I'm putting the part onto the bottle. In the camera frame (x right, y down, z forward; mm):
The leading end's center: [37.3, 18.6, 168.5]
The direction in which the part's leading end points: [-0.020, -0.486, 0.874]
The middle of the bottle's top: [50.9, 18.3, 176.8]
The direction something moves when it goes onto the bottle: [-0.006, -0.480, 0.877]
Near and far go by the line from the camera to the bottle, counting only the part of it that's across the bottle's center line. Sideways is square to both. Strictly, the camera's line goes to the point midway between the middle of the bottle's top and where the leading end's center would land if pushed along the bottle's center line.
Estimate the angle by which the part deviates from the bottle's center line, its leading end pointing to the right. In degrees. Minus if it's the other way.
-0.6

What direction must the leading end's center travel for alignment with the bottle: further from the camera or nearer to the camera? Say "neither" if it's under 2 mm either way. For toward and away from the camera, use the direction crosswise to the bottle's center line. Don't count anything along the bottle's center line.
Further

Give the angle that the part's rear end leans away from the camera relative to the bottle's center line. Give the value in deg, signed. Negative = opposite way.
0.7

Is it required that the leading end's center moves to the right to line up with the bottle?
Yes
